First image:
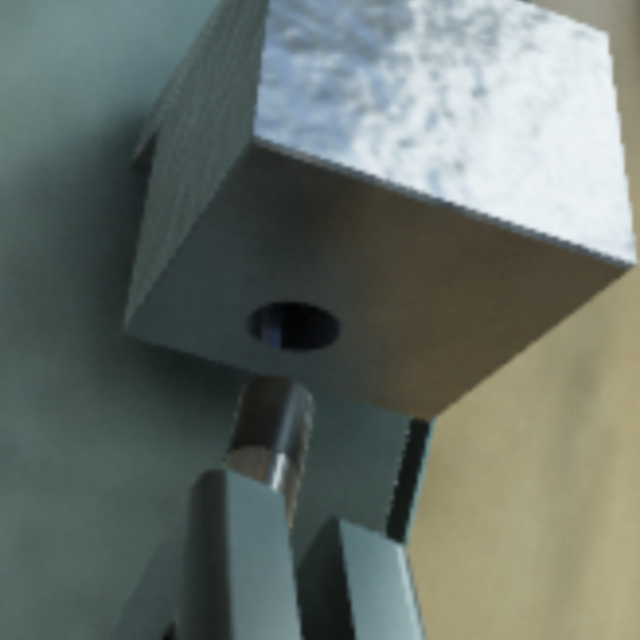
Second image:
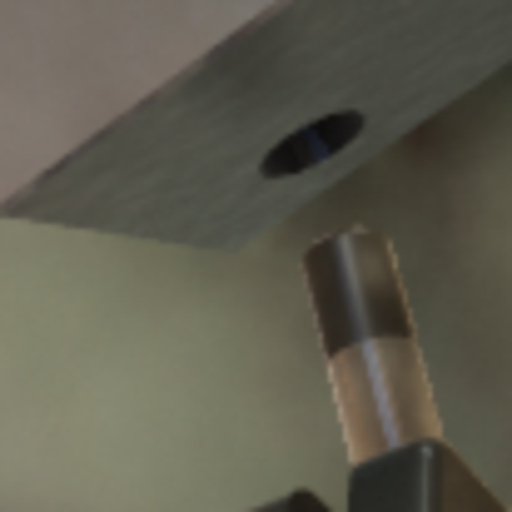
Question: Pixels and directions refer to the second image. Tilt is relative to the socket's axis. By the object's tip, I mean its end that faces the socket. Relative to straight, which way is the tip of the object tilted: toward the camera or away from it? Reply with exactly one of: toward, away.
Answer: away
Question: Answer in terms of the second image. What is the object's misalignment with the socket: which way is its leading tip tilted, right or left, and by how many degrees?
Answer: Right, 13 degrees
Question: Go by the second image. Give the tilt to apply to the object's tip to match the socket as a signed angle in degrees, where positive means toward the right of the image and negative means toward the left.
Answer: -13°
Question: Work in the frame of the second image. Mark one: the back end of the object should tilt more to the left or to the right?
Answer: right
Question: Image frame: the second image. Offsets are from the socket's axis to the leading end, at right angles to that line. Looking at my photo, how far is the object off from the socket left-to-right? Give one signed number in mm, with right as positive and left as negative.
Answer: -1.8 mm
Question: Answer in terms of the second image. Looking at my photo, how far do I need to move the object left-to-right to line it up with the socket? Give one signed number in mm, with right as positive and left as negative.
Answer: +1.8 mm
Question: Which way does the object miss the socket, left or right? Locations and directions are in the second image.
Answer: left
